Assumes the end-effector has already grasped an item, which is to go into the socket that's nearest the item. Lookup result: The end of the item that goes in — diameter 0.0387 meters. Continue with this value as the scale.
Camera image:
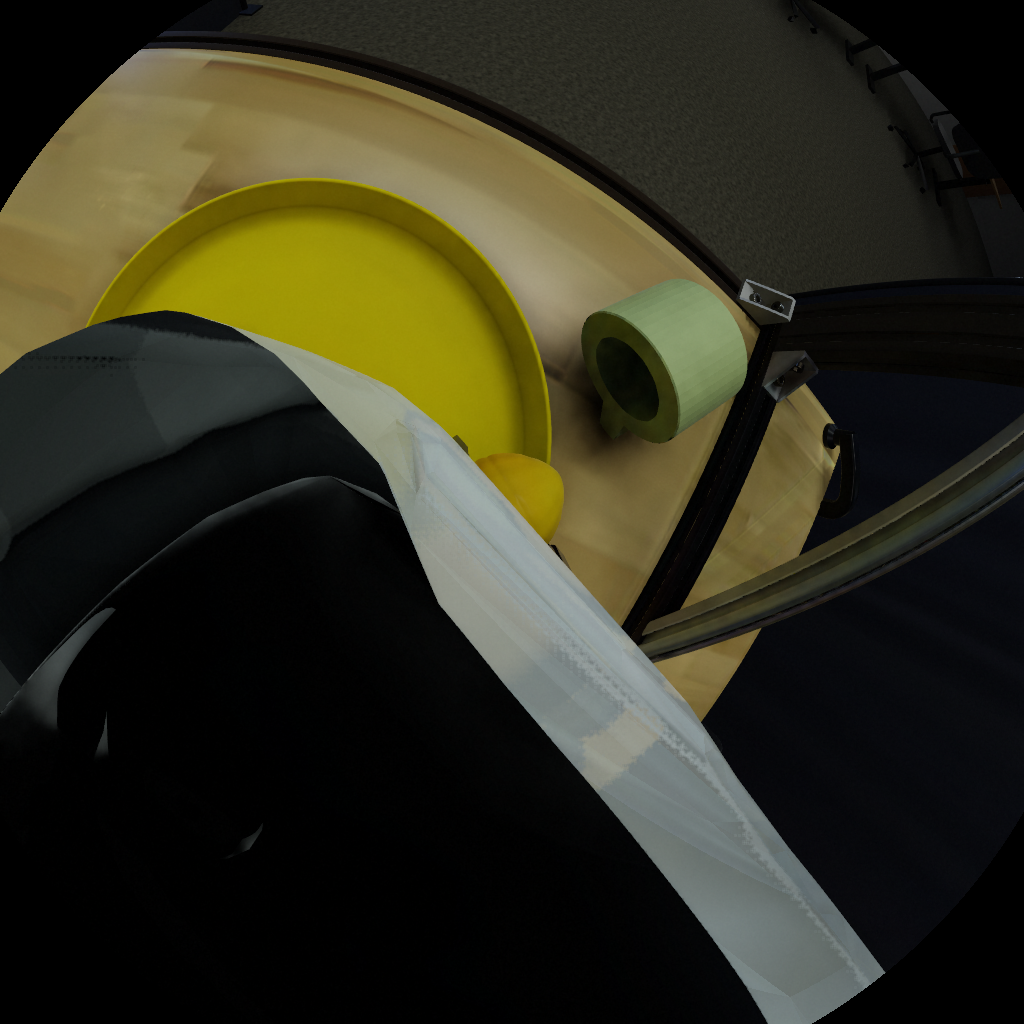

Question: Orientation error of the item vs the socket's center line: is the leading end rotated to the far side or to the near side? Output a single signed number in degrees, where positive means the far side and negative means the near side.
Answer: -4
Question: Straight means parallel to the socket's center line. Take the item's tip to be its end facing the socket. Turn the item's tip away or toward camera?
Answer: away
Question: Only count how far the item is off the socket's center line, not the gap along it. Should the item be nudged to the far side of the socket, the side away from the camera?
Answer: Yes
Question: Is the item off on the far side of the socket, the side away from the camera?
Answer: No
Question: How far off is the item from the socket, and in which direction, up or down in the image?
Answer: 17 mm down
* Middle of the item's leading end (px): (558, 475)
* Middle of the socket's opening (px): (625, 380)
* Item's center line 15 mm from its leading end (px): (521, 498)
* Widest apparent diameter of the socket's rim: 94 px
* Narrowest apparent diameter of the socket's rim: 45 px
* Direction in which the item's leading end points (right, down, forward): [0.85, -0.53, 0.03]
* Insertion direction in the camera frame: [0.84, -0.54, 0.11]
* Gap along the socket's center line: 51 mm
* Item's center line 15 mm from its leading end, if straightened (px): (521, 499)
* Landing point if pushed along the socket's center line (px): (667, 405)
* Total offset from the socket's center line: 25 mm
